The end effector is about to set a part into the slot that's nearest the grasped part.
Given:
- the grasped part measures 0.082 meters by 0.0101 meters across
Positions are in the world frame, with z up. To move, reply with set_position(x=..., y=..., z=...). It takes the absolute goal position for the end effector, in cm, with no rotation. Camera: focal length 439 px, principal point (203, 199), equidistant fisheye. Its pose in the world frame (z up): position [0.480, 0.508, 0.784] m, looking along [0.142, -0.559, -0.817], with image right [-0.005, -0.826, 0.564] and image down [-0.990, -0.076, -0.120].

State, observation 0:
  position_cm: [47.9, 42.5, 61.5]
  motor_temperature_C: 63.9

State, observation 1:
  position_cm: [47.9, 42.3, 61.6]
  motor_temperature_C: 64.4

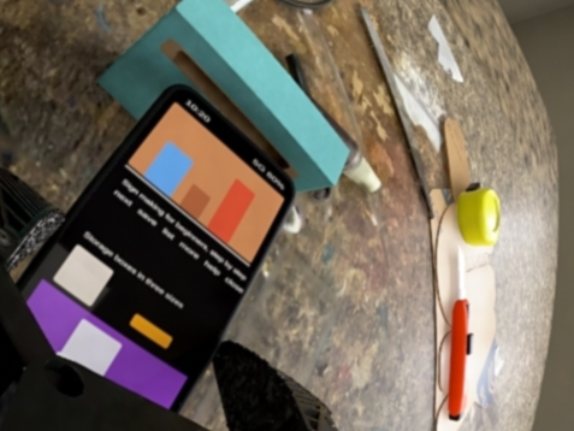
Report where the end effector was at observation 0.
[47.9, 42.5, 61.5]

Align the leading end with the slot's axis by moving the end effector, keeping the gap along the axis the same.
set_position(x=48.3, y=42.8, z=61.1)
